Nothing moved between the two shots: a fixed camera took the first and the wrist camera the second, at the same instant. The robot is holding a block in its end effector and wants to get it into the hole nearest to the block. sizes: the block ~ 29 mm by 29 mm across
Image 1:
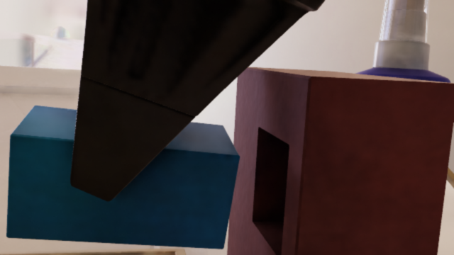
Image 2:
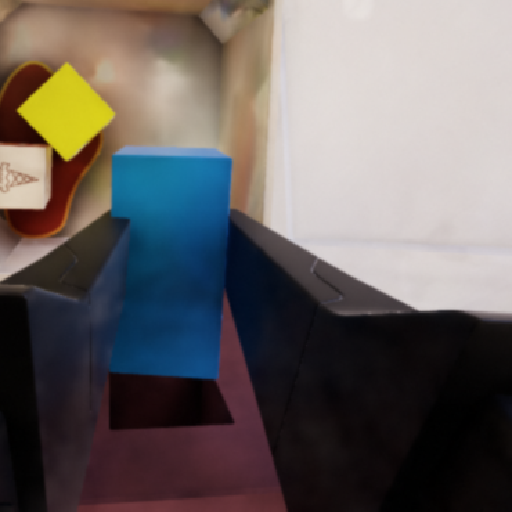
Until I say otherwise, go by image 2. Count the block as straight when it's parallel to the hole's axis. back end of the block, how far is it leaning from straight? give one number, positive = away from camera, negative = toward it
-4°
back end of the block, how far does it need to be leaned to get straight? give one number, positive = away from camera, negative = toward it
+4°
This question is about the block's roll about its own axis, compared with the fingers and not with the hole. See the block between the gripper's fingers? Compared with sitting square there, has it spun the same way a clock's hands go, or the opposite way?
It has spun the same way as a clock's hands, by 3°.
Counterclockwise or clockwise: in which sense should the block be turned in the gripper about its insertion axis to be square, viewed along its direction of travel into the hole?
Counterclockwise
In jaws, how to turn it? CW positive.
-3°
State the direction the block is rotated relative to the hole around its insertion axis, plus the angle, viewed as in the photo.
clockwise, 9°
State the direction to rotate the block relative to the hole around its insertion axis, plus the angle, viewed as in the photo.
counterclockwise, 9°
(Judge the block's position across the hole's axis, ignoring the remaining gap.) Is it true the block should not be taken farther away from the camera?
No
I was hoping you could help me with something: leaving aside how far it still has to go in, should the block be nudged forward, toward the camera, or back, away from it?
back
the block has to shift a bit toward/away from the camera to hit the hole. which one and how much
away, 1.6 mm
